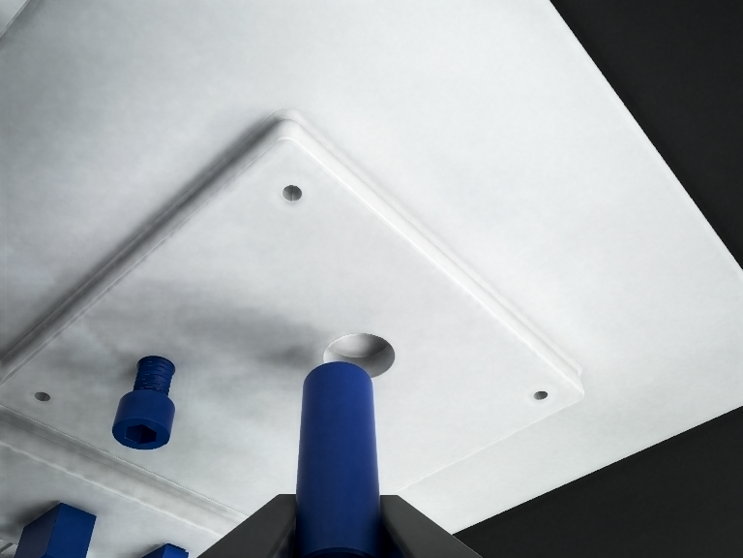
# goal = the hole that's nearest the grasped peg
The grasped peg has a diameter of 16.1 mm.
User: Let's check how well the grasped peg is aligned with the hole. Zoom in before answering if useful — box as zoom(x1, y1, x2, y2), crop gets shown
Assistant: zoom(160, 218, 500, 558)
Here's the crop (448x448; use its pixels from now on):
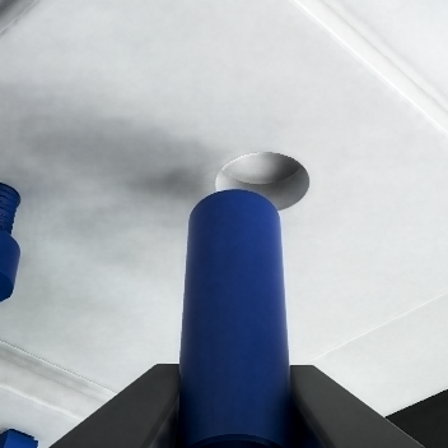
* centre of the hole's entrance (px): (262, 184)
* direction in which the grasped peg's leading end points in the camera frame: [-0.04, -0.53, 0.84]

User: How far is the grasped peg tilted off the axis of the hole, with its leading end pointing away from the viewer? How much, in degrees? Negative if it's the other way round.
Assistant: 11

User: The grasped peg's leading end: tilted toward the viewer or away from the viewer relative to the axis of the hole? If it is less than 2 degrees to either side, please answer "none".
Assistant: away
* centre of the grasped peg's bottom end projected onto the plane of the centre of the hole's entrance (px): (234, 174)
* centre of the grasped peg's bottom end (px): (234, 223)
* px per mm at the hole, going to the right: 5.4
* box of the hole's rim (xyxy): [216, 153, 308, 213]
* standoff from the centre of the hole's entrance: 11.2 mm

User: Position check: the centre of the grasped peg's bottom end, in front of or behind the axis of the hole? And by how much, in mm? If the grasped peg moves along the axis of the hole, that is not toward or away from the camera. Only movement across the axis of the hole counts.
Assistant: in front, 2.9 mm

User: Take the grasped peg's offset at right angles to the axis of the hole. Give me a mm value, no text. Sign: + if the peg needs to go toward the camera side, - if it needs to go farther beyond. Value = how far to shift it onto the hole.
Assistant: -2.9
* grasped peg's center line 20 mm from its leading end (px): (234, 309)
